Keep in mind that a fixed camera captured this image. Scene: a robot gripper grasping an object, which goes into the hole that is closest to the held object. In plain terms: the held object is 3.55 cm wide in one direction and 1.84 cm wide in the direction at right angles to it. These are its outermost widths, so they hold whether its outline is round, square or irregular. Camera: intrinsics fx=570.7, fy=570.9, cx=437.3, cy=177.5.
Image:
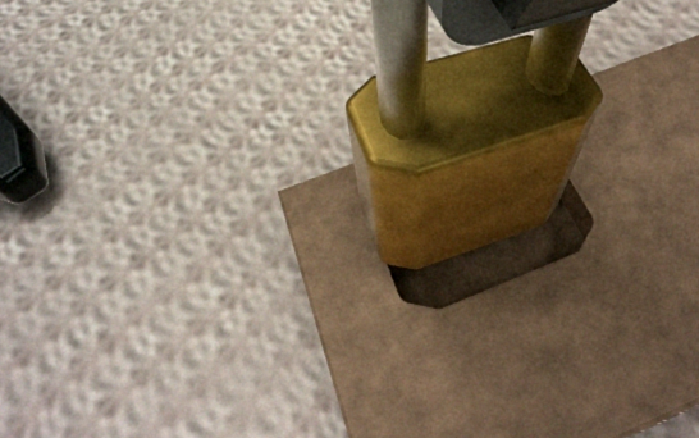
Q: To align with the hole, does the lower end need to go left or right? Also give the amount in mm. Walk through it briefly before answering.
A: Lower end at (461, 206), hole at (485, 229)
Gap along the axis ≈ 2.6 mm
Pushed straight in, it lands at (461, 213)
Its miss has a component of 22.7 px left
Scale that way ≈ 5.31 px/mm
Offset = 22.7 / 5.31 = 4.3 mm
So: Right, 4.3 mm

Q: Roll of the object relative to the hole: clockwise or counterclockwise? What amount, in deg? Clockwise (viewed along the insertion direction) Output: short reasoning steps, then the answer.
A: Across its lower end, its midline runs from (370, 237) to (545, 178)
Matched to the hole, that would run from (370, 237) to (545, 178)
So it's rolled about 0°
So: 0 degrees

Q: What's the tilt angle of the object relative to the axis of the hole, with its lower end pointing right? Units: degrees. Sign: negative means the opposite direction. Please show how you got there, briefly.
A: Lower end at (461, 206)
30 mm back along its center line: (475, 102)
If it were straight, that would be at (453, 108)
The difference has a component of 22.8 px right
At about 7.07 px/mm, that's 22.8 / 7.07 = 3.2 mm
Its tail end leans asin(3.2 / 30) = 6° that way, so its lower end points left
So: -6

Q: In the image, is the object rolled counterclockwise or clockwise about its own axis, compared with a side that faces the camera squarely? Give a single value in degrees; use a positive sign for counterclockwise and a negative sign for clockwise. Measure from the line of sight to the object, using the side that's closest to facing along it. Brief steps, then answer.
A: Across its lower end, its midline runs from (370, 237) to (545, 178)
Square to the camera, that would run from (367, 193) to (556, 220)
So it's rolled about 30° counterclockwise
So: 30

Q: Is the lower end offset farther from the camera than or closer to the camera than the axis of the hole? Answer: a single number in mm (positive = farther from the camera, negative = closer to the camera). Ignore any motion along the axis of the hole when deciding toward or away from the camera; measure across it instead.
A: 3.7

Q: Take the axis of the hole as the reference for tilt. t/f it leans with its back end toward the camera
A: false

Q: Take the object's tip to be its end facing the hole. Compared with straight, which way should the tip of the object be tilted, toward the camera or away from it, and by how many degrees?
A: Away from the camera, 2°
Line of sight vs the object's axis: 30 degrees
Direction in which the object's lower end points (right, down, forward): [-0.03, 0.53, 0.85]
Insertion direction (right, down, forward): [0.07, 0.50, 0.86]
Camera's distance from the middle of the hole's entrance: 10.7 cm
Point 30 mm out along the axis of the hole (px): (484, 139)
